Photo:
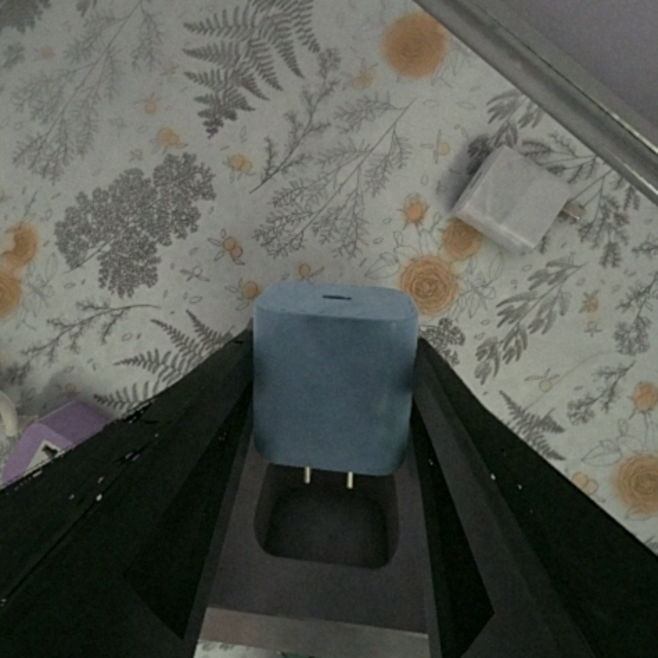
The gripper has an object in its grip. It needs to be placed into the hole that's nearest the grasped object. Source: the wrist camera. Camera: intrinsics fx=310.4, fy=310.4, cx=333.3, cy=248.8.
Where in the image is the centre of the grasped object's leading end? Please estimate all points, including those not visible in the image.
[328, 477]
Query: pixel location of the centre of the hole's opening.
[328, 499]
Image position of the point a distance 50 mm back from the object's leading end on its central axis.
[335, 322]
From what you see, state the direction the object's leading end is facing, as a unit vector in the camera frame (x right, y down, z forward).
[-0.04, 0.98, 0.17]
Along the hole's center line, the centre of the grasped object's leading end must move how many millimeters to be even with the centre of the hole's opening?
19.0 mm
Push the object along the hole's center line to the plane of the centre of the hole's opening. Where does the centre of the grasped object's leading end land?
[327, 508]
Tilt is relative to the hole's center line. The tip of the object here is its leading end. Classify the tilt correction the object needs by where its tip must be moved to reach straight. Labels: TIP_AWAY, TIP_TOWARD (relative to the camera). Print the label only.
TIP_AWAY
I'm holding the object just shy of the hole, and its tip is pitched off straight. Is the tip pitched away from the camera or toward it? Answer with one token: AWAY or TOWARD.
TOWARD
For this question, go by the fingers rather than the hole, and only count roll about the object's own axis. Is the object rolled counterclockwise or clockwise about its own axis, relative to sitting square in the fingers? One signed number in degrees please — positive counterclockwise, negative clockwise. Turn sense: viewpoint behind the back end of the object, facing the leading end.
-1
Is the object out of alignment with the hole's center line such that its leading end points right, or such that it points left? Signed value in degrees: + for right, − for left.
-1
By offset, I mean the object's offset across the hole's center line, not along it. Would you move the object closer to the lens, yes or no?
No
